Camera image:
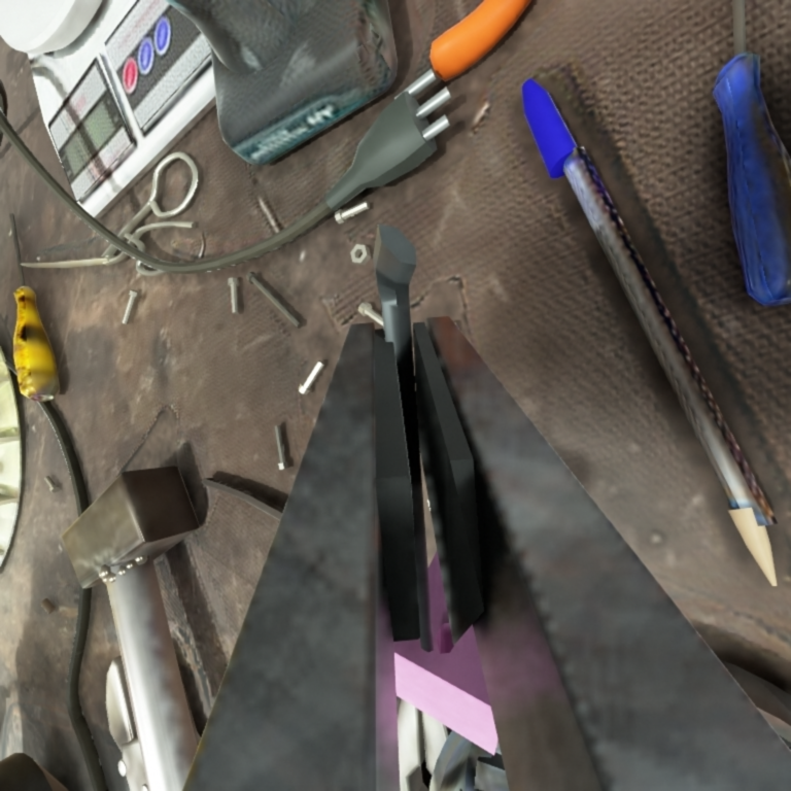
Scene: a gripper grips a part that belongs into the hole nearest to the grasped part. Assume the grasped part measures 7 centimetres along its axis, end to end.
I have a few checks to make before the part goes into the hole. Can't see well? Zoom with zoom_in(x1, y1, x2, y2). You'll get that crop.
zoom_in(320, 510, 580, 770)
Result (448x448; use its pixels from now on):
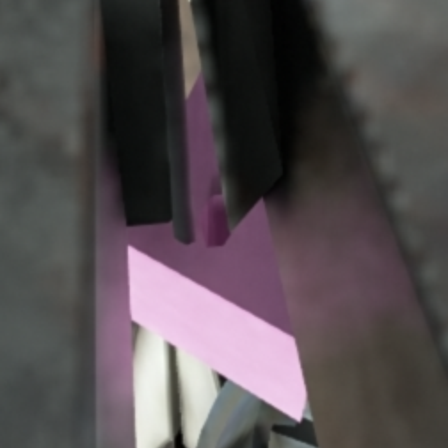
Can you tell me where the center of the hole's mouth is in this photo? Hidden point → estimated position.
[218, 218]
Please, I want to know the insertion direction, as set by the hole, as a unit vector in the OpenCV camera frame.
[0.08, 0.81, 0.59]
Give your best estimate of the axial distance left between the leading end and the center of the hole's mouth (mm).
1.0
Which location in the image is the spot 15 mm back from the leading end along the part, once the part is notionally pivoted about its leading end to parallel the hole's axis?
[184, 174]
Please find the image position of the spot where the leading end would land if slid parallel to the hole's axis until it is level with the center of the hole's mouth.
[190, 247]
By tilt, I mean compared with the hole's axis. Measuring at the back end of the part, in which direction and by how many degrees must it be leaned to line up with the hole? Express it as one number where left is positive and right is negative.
-2.9°
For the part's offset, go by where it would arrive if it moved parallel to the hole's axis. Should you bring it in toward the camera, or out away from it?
Out away from it
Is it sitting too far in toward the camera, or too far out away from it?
Too far in toward the camera
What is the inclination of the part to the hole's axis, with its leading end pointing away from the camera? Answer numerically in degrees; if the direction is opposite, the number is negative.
-24.9
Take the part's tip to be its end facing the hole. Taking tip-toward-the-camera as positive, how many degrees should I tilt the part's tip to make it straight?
-24.9 degrees
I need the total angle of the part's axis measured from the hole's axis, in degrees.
25.1
